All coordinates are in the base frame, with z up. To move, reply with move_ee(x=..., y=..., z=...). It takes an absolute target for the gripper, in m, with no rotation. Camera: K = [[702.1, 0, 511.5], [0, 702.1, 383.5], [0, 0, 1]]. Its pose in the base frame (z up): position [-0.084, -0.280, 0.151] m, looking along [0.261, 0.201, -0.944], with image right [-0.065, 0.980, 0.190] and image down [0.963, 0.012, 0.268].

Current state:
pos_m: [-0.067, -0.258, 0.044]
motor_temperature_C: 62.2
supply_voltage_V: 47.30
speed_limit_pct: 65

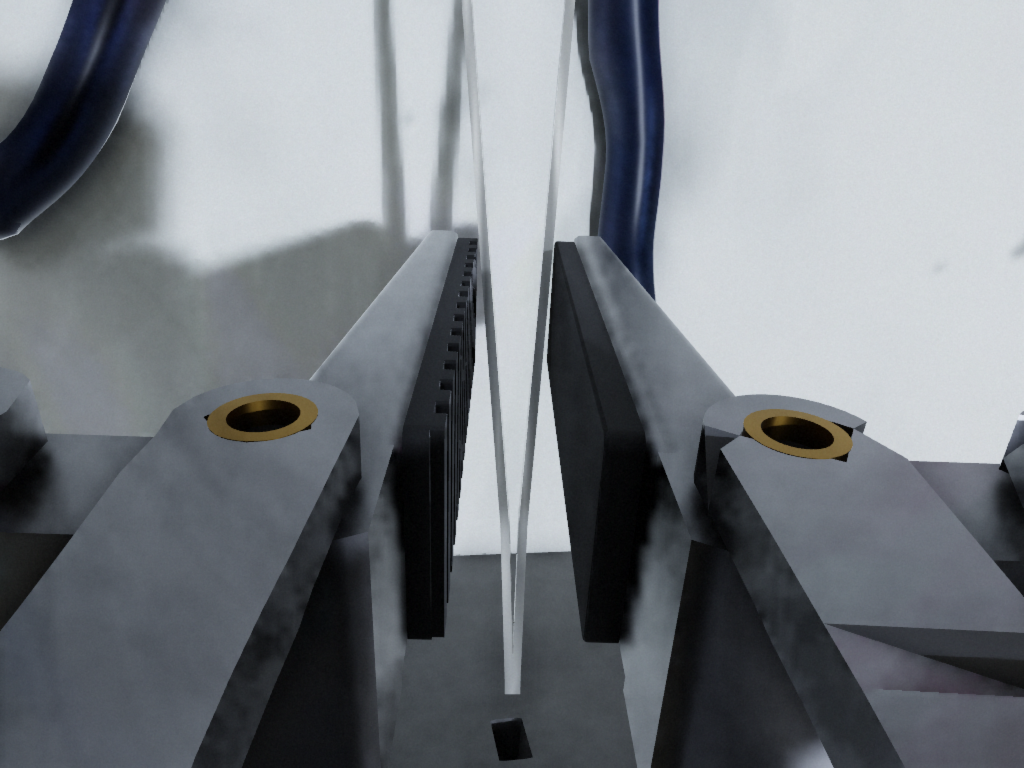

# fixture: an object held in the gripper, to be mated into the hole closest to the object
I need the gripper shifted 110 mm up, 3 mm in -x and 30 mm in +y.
move_ee(x=-0.070, y=-0.228, z=0.154)
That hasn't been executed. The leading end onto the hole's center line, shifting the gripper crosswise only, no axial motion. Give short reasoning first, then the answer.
Now at [-0.067, -0.258, 0.044]
Move by [0.000, -0.002, 0.009]
x: -0.067 + 0.000 = -0.067
y: -0.258 - 0.002 = -0.260
z: 0.044 + 0.009 = 0.053
Answer: move_ee(x=-0.067, y=-0.260, z=0.053)
